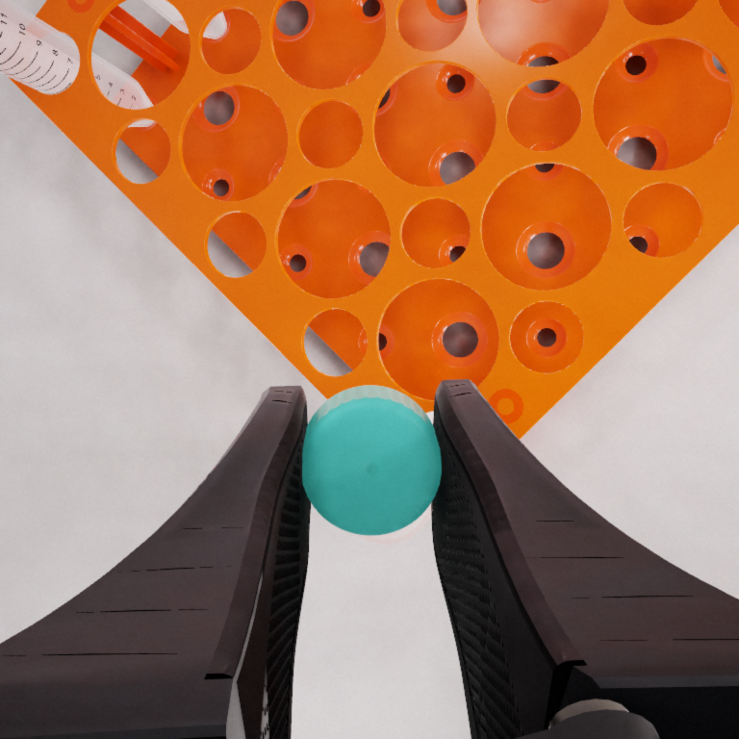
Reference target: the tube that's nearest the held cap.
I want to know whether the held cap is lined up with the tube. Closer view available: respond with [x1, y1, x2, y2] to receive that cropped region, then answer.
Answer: [170, 240, 530, 600]
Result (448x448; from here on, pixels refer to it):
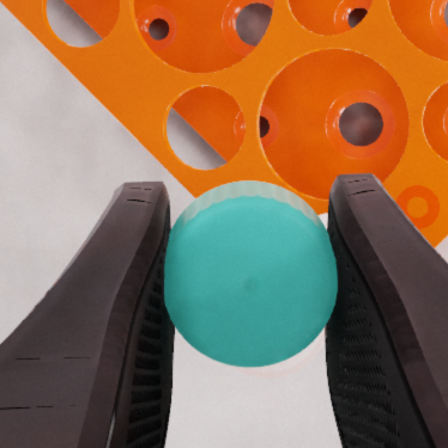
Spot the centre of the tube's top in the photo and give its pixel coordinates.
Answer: (265, 315)
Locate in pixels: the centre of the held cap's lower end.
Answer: (248, 264)
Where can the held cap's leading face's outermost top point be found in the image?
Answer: (248, 180)
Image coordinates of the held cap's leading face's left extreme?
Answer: (163, 266)
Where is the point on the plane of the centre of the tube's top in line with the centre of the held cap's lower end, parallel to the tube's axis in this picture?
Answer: (259, 257)
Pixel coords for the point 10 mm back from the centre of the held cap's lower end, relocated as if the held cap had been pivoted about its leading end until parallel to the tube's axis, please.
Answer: (228, 277)
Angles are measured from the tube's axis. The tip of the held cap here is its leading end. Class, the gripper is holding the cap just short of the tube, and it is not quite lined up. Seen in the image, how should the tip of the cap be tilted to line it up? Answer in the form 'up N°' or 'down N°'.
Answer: down 4°
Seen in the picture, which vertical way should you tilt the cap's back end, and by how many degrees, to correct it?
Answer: Up, 4°
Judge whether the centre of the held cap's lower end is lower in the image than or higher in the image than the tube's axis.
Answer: Higher
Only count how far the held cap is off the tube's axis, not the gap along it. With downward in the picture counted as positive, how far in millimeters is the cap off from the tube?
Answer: -7.6 mm
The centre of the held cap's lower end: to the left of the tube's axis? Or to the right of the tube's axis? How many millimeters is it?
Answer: Left, 0.8 mm
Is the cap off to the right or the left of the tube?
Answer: It's off to the left.
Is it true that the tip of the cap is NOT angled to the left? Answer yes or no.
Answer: no
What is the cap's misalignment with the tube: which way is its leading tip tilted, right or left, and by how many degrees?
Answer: Left, 14 degrees
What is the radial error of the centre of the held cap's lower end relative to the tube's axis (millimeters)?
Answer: 7.7 mm
